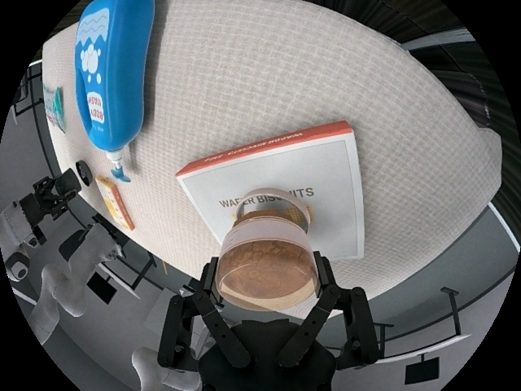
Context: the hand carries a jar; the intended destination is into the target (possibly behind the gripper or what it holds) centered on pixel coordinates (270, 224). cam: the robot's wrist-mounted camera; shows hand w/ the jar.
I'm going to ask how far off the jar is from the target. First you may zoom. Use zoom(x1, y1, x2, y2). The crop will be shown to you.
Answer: zoom(180, 200, 340, 360)
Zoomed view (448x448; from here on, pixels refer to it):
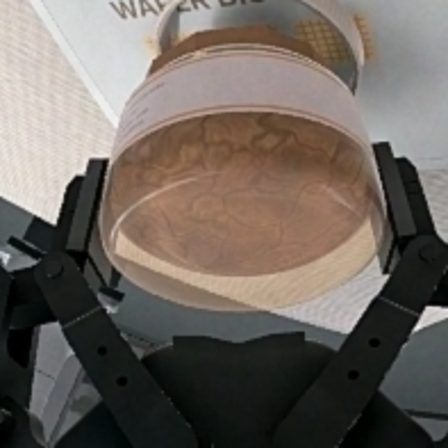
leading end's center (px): (239,111)
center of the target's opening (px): (253,68)
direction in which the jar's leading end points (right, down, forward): [0.01, -0.48, 0.88]
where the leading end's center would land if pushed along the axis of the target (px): (251,75)

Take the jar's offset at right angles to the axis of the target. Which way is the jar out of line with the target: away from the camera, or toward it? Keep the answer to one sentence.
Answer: It is out of line away from the camera.

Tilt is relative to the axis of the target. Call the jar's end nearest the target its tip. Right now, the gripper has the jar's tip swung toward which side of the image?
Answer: Left

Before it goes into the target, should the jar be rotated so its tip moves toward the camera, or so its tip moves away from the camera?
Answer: It should be rotated so its tip moves toward the camera.

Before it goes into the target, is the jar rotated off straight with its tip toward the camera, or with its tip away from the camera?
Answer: It's rotated with its tip away from the camera.
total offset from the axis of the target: 4 mm
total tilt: 17°
